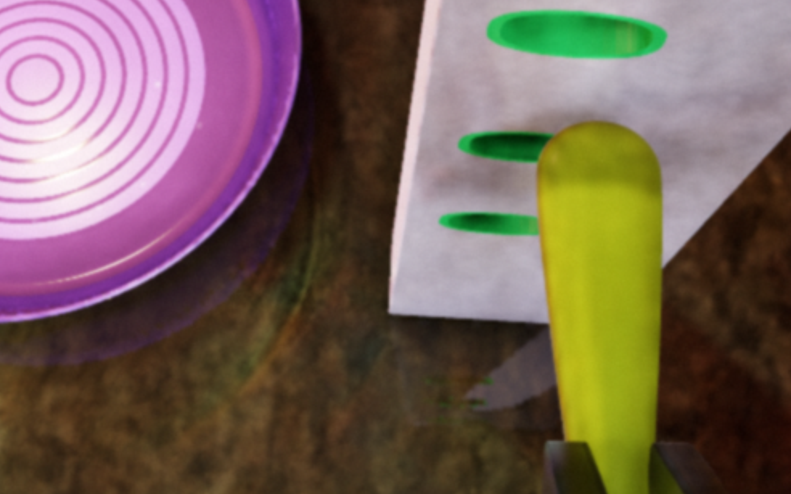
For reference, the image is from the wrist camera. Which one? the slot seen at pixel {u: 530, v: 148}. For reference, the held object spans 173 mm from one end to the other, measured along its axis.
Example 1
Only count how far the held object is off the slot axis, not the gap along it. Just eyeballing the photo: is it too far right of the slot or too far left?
It's too far right.

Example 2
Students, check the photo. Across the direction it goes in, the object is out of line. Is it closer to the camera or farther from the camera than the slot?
Closer

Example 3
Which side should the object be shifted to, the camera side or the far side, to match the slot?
The far side, 17.1 mm.

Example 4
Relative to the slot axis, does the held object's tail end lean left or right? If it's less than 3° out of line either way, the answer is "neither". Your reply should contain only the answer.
neither

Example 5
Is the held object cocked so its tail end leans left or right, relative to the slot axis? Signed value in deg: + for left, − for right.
-2

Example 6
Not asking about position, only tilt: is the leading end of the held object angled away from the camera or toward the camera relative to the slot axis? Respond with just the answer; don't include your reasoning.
Toward

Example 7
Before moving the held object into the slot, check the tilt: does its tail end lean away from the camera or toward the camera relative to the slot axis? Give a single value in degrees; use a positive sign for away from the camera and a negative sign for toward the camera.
+7

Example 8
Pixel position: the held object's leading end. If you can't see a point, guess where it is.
x=595, y=122

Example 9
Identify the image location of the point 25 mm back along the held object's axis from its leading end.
x=600, y=254

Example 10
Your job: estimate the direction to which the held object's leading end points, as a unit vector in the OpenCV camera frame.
[-0.01, -0.99, 0.14]

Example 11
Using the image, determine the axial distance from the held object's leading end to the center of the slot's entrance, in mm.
4.0

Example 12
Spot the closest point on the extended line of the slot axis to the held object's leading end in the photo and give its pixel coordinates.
x=530, y=165

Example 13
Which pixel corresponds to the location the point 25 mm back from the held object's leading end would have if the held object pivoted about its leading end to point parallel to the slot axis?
x=596, y=248

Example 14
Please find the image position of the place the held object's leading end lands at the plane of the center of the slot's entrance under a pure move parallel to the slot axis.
x=595, y=102
